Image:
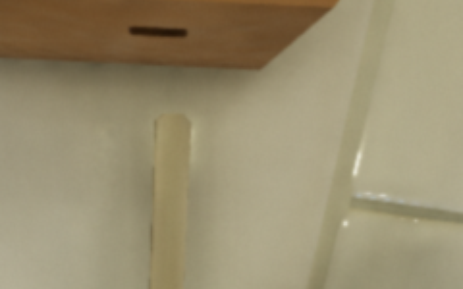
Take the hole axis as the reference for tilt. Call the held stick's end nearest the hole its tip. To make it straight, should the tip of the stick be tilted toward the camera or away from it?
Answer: The tip should be tilted 5° toward the camera.
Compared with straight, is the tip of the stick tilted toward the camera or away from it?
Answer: The tip is tilted 5° away from the camera.
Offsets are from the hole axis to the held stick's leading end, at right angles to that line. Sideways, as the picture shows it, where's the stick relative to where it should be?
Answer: Too far right
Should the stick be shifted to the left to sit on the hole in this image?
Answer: Yes
